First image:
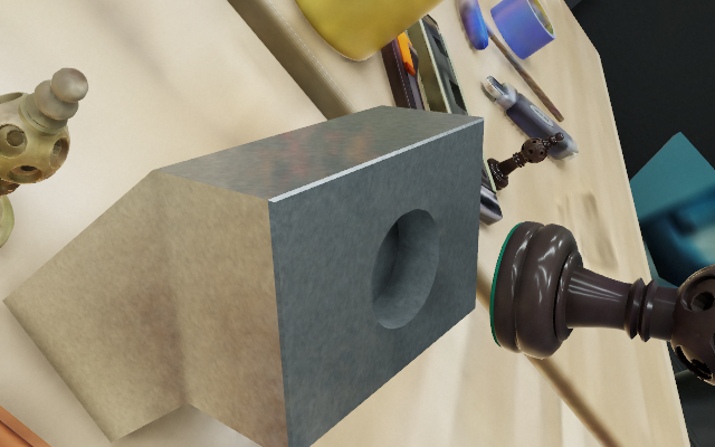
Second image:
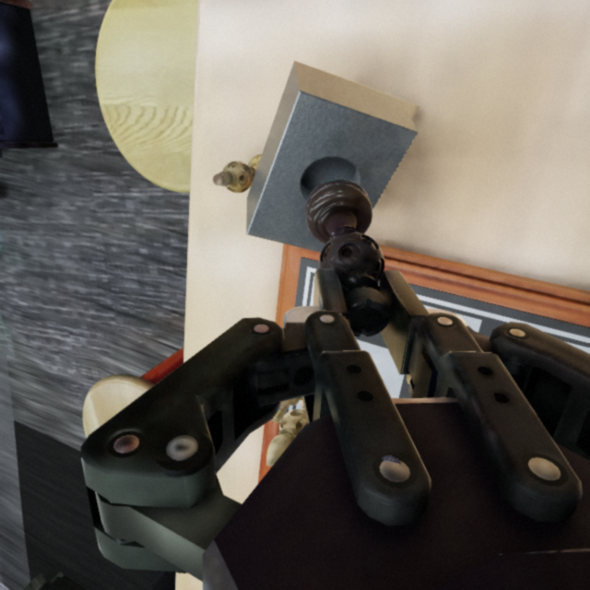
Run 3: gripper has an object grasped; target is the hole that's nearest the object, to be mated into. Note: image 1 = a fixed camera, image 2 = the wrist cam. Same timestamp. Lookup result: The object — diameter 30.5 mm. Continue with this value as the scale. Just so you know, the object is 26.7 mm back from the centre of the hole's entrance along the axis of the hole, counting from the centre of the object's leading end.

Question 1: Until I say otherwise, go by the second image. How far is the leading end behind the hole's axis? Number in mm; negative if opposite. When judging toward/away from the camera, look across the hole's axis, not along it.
-4.4

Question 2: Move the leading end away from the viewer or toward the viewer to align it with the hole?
Away

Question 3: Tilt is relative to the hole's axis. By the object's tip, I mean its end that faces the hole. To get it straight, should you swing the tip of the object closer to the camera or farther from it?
closer

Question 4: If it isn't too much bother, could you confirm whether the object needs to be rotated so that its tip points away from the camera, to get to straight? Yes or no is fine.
No

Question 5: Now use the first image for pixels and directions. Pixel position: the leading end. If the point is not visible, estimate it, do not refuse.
(512, 284)

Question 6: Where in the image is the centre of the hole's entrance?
(407, 269)

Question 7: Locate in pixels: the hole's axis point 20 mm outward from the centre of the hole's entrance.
(478, 290)

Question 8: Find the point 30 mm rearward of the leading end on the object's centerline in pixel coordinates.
(652, 310)

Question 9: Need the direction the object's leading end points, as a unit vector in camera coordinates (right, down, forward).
[-0.84, -0.13, 0.53]

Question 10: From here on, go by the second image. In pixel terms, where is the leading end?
(336, 207)

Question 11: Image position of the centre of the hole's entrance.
(330, 183)

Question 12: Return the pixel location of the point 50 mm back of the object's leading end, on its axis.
(352, 271)

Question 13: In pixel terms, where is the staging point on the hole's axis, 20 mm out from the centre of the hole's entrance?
(335, 206)

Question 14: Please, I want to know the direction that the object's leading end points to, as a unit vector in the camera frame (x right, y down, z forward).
[-0.05, -0.64, 0.76]

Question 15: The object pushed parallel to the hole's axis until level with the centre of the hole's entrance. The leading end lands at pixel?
(329, 176)

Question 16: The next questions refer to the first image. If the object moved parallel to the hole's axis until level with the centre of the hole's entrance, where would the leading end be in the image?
(416, 257)
